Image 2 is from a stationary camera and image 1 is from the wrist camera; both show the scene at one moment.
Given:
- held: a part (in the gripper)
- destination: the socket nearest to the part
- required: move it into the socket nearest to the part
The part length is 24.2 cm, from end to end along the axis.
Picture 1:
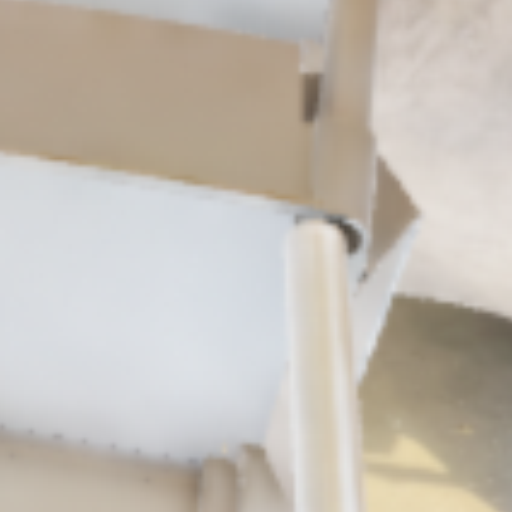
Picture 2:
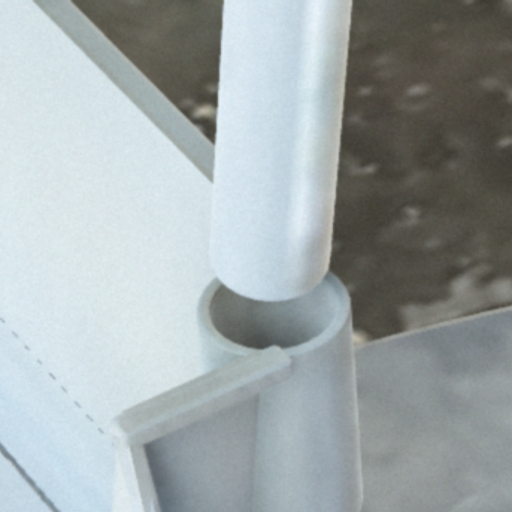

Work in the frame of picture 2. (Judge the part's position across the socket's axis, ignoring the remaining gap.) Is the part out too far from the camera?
Yes
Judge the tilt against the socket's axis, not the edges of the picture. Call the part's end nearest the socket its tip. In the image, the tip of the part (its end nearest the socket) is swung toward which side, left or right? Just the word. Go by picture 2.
left
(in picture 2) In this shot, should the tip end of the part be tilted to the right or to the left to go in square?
It should be tilted to the right.
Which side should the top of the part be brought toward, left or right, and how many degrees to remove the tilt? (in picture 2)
Left, 5.8°
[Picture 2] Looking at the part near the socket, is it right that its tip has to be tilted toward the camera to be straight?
Yes
